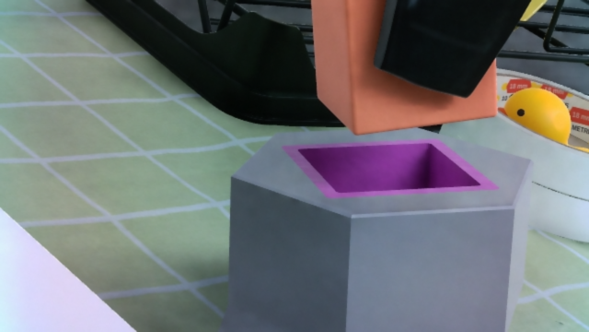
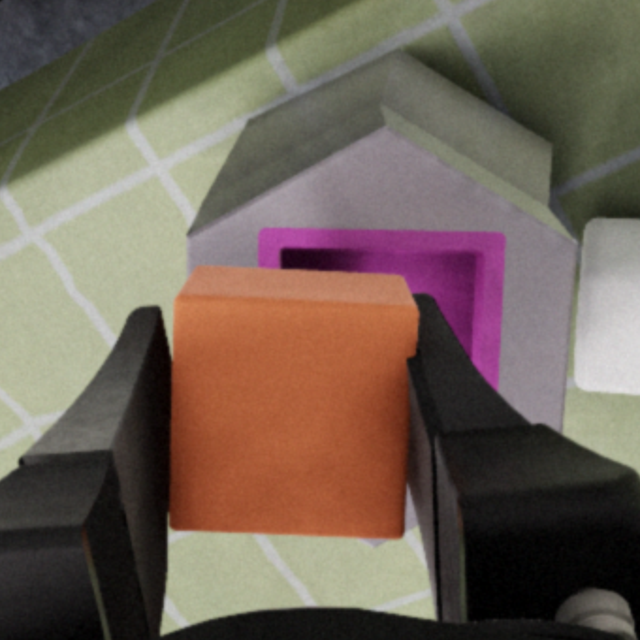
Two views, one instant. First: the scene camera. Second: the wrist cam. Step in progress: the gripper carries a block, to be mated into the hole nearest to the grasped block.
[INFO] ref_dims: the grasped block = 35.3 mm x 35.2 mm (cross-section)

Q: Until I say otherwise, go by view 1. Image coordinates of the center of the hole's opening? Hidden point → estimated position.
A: (386, 166)
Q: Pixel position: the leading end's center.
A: (404, 108)
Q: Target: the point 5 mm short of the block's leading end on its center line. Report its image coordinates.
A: (403, 88)
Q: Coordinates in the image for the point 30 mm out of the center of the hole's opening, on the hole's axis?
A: (392, 51)
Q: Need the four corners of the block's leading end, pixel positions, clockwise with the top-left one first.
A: (316, 99), (450, 81), (499, 117), (354, 137)
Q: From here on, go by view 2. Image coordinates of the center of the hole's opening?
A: (379, 349)
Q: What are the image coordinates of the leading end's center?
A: (296, 371)
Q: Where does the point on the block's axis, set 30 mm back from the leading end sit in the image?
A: (293, 412)
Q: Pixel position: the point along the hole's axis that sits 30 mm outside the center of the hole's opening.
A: (386, 401)
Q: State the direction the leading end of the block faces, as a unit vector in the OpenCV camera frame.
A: [-0.04, -0.23, 0.97]
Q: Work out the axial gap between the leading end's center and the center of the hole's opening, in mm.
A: 19.4 mm
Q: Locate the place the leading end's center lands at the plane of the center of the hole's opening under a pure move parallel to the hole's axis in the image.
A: (298, 339)
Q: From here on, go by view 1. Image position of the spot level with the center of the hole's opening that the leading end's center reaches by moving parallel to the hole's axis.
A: (400, 184)
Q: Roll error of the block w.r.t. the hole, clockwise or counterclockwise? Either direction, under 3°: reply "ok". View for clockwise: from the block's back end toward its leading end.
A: ok
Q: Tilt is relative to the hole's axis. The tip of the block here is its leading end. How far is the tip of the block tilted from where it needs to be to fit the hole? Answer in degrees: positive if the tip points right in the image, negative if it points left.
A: +5.8°
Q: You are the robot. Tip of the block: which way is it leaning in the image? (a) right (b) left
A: a
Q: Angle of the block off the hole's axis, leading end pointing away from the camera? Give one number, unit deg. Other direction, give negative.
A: 1.5
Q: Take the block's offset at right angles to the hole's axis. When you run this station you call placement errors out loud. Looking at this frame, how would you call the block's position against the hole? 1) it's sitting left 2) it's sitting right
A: 2
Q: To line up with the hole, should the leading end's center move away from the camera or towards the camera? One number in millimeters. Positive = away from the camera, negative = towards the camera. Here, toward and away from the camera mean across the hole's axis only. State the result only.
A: 14.6
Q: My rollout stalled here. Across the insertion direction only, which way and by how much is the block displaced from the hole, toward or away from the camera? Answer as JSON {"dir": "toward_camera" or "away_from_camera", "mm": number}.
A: {"dir": "toward_camera", "mm": 14.6}
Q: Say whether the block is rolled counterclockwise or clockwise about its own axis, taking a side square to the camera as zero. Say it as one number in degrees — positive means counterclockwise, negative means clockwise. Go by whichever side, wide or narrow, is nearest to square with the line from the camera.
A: 16.5
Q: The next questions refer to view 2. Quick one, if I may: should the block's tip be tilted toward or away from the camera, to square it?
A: Toward
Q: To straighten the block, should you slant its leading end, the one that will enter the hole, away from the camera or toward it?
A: toward
